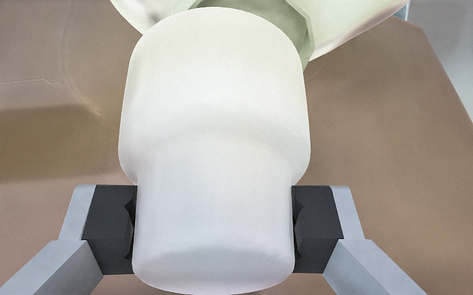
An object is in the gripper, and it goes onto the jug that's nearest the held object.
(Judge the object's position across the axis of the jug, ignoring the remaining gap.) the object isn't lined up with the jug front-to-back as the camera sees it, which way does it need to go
forward, toward the camera

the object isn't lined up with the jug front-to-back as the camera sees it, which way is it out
back, away from the camera

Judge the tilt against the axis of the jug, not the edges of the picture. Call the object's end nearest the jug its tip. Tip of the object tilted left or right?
Right

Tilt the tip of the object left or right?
Left

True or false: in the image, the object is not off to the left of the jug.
False

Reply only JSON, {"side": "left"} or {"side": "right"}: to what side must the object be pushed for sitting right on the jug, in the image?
{"side": "right"}
